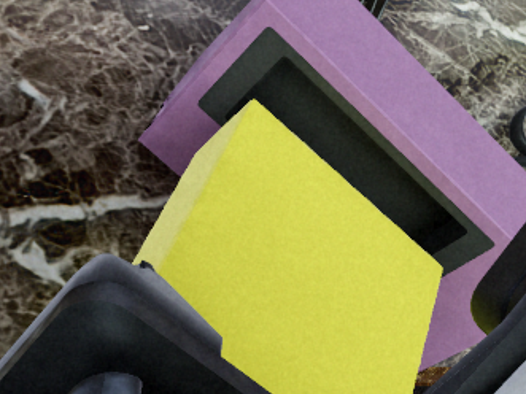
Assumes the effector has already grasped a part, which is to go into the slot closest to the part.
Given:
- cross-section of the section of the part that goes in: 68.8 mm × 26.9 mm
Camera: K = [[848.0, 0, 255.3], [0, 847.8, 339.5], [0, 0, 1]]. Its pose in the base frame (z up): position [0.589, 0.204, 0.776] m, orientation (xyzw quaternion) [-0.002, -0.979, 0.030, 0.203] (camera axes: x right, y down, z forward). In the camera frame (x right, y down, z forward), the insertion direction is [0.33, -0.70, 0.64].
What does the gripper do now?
Swing the part's tail end 2 degrees left, pivoting on its leading end. Shift the part 2 mm right and 3 mm closer to the camera. Then push it straight in.
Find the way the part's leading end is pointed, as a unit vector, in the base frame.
[-0.51, -0.76, -0.40]
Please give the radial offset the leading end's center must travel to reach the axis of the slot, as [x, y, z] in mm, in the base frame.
[-1.6, -0.6, 3.2]
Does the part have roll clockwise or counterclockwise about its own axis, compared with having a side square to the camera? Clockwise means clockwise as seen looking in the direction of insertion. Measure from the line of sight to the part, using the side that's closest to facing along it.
clockwise
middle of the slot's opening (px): (346,174)
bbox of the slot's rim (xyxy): [223, 54, 469, 276]
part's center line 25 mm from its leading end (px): (295,273)
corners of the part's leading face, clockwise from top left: (194,152), (254,94), (445,266), (376,305)
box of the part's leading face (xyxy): [194, 94, 445, 305]
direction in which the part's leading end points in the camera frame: [0.30, -0.73, 0.61]
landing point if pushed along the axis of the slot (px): (335,178)
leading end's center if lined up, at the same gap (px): (331,205)
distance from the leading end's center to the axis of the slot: 4 mm
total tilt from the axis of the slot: 3 degrees
